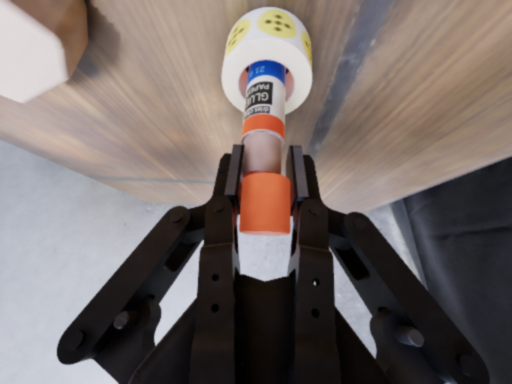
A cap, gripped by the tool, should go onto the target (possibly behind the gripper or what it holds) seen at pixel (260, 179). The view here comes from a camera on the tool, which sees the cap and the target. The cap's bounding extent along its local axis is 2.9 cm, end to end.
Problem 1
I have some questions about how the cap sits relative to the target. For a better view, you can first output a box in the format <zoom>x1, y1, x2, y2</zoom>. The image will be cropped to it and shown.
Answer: <zoom>230, 160, 340, 270</zoom>
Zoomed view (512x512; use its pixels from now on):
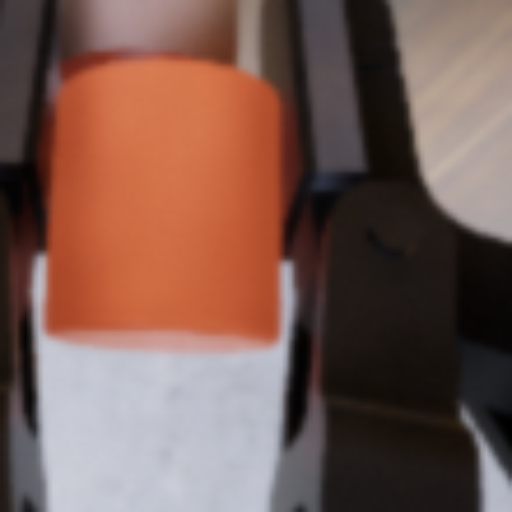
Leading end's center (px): (167, 103)
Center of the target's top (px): (142, 88)
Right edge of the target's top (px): (237, 93)
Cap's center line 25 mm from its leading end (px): (161, 310)
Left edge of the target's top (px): (48, 83)
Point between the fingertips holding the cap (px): (169, 14)
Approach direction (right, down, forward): [0.06, -0.95, 0.31]
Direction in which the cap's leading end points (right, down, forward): [0.04, -0.95, 0.31]
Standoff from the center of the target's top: 3.1 mm
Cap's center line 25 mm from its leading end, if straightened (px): (157, 309)
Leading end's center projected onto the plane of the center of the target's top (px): (168, 80)
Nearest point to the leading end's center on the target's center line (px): (141, 111)
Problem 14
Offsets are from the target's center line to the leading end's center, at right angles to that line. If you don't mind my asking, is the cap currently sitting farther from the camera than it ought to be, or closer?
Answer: closer
